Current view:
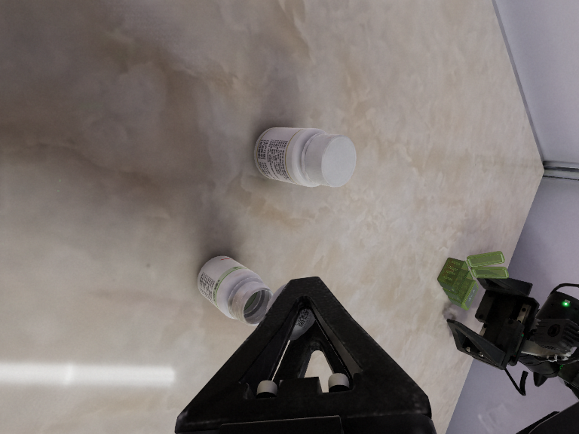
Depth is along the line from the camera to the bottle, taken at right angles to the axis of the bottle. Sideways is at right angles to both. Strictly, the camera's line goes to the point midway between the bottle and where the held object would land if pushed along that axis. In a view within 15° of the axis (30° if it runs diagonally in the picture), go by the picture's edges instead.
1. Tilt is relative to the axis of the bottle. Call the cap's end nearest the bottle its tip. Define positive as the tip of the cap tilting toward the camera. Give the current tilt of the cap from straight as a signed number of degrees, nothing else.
4

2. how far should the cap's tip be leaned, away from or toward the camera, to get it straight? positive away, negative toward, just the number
+4°

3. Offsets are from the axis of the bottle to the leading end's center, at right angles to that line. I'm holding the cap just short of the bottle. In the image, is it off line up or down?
up

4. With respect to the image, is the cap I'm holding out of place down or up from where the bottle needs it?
up

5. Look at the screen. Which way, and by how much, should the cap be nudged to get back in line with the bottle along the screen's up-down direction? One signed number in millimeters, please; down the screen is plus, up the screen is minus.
+8.4 mm
